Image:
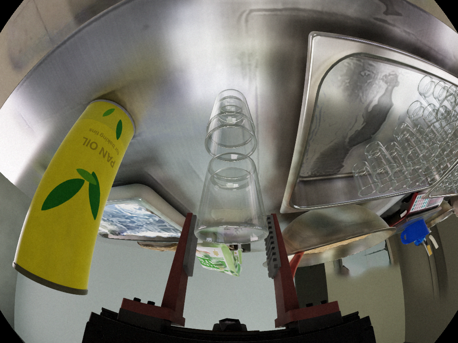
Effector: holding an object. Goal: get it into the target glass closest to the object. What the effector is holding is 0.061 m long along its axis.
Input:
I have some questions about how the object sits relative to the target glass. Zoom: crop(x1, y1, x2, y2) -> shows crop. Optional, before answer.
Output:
crop(150, 90, 360, 300)
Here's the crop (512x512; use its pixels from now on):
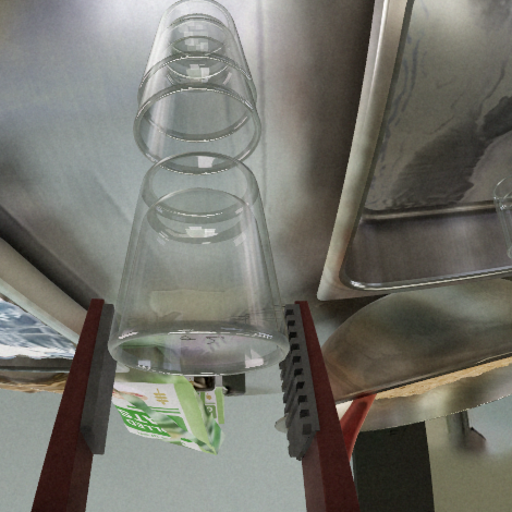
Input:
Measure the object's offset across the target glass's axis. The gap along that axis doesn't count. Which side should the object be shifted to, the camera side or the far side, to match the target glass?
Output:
The far side, 6.9 mm.
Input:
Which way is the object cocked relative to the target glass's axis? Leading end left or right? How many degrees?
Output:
0°
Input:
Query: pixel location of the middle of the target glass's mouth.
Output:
[197, 136]
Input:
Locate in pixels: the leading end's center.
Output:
[199, 186]
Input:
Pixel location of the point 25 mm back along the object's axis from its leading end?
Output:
[199, 249]
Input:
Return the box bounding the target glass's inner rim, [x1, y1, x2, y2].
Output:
[138, 90, 256, 173]
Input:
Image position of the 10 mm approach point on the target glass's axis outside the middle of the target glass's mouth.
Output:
[197, 154]
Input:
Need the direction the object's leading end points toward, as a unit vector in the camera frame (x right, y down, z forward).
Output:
[0.01, -0.82, 0.57]
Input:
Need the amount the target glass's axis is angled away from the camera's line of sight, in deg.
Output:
46
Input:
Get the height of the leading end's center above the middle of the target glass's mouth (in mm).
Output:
30.7
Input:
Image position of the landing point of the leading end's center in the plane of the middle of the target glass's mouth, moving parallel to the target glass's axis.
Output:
[199, 123]
